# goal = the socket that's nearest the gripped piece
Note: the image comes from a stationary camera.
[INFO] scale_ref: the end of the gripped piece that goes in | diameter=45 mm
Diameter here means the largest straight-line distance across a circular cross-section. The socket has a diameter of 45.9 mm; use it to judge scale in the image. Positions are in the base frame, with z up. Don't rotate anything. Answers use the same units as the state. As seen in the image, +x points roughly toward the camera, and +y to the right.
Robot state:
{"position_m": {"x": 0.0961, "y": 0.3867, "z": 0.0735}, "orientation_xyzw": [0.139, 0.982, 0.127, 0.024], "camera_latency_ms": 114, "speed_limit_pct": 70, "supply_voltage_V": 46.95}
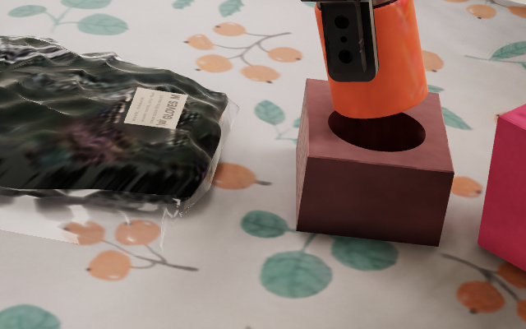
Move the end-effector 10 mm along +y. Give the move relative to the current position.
{"x": 0.0000, "y": 0.0100, "z": 0.0000}
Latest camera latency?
114 ms
